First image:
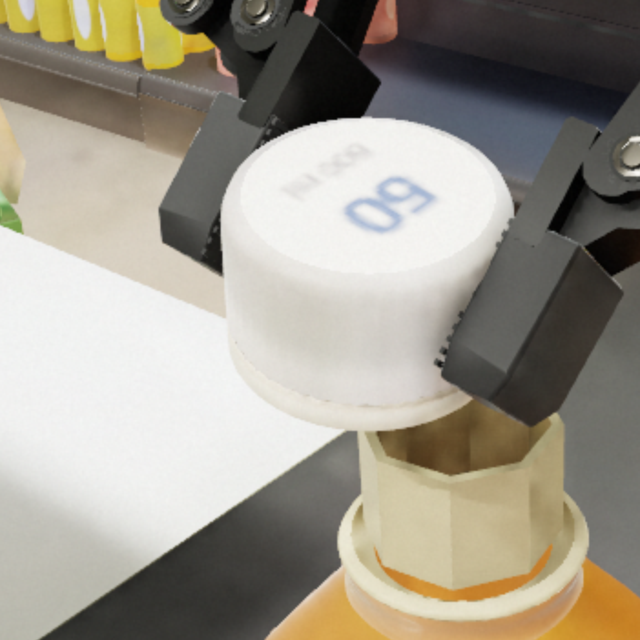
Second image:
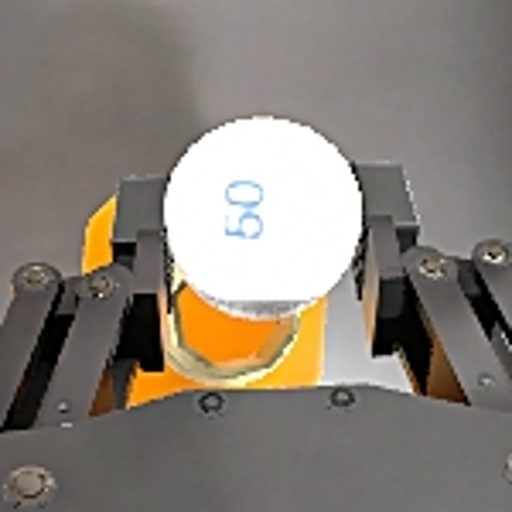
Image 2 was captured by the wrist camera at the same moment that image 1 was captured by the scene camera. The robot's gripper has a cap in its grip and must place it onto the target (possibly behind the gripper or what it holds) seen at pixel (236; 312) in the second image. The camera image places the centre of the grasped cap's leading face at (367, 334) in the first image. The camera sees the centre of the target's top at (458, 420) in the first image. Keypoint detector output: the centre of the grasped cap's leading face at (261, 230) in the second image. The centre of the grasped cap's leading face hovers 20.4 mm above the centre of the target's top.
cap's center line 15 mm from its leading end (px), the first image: (368, 233)
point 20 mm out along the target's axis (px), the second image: (252, 315)
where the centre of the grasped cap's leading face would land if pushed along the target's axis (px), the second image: (244, 236)
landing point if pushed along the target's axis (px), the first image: (375, 474)
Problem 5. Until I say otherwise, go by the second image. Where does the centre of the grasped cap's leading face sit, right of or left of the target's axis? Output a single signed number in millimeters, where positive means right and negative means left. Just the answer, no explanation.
2
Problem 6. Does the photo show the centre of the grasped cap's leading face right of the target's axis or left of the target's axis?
right
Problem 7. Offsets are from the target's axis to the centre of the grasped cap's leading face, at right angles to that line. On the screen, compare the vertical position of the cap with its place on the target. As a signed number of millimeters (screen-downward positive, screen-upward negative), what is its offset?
-15 mm
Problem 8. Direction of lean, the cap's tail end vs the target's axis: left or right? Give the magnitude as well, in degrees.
9° left
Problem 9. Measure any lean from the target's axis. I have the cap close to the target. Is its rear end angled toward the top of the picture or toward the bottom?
Top
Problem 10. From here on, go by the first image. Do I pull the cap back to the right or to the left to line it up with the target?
right
